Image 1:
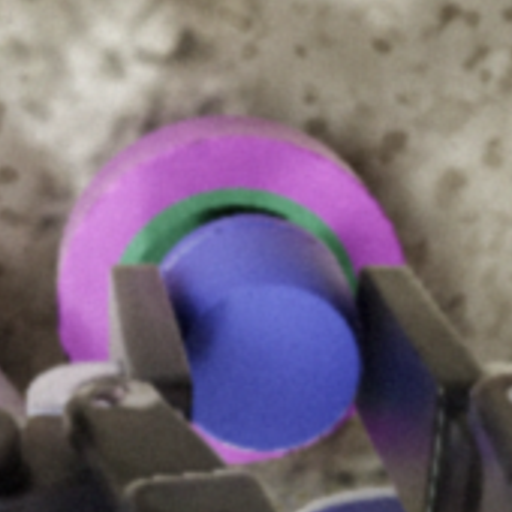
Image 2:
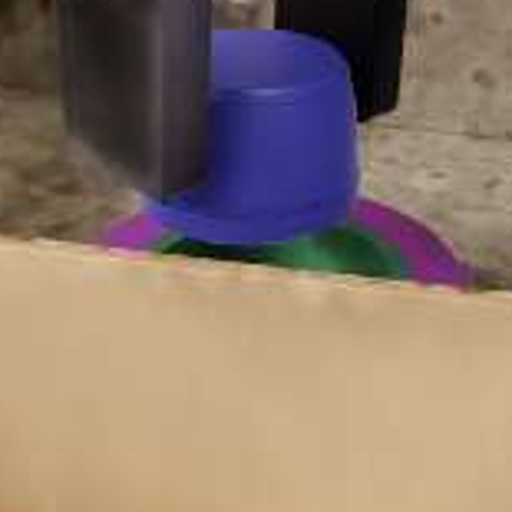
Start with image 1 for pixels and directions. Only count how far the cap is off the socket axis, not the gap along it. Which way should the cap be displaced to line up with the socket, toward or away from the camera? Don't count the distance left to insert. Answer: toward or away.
away

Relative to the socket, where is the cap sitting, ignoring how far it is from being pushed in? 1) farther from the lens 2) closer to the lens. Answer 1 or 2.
2

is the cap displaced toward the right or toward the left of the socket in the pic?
toward the right
